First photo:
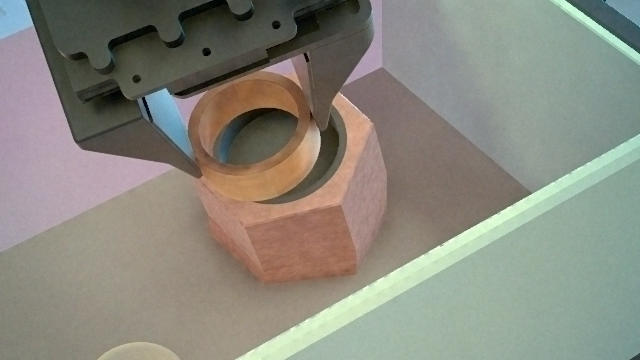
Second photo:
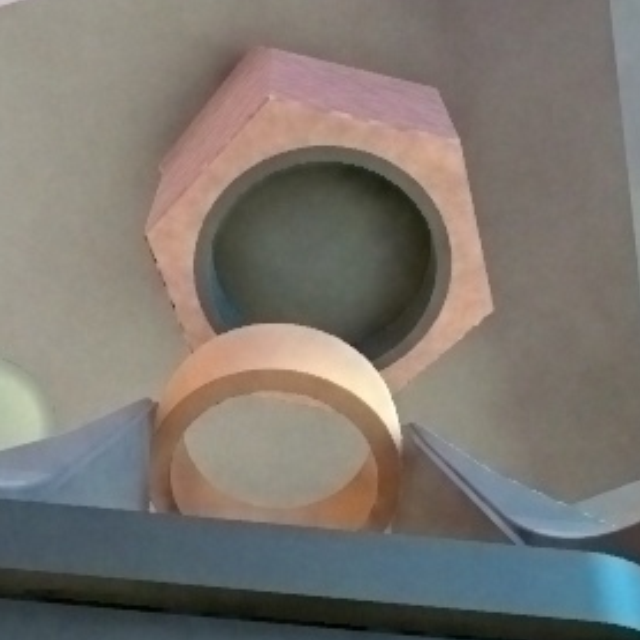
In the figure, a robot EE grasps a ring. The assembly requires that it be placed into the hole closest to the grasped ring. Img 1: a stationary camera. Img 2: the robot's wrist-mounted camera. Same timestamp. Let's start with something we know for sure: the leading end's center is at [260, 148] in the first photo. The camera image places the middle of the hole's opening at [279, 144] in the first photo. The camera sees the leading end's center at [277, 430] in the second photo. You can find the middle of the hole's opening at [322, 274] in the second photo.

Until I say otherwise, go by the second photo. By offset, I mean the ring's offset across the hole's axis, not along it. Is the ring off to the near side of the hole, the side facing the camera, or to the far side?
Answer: far
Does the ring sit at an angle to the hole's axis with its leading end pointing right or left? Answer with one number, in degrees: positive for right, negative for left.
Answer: 1
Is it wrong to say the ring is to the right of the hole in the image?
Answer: Yes
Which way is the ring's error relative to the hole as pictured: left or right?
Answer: Left
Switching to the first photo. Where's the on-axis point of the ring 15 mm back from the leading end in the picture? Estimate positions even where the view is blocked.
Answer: [248, 123]
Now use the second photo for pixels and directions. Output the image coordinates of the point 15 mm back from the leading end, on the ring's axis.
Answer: [274, 480]
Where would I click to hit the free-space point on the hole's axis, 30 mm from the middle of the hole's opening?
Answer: [326, 354]
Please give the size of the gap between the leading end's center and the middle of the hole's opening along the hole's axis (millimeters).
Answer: 27.0 mm
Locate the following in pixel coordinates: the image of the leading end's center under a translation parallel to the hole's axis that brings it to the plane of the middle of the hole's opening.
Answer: [279, 352]
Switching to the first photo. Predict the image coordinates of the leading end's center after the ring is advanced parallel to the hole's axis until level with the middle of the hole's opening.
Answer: [276, 190]
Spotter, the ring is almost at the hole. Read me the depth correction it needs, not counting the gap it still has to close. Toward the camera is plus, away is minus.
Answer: -17.1 mm
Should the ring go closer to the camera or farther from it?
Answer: Farther
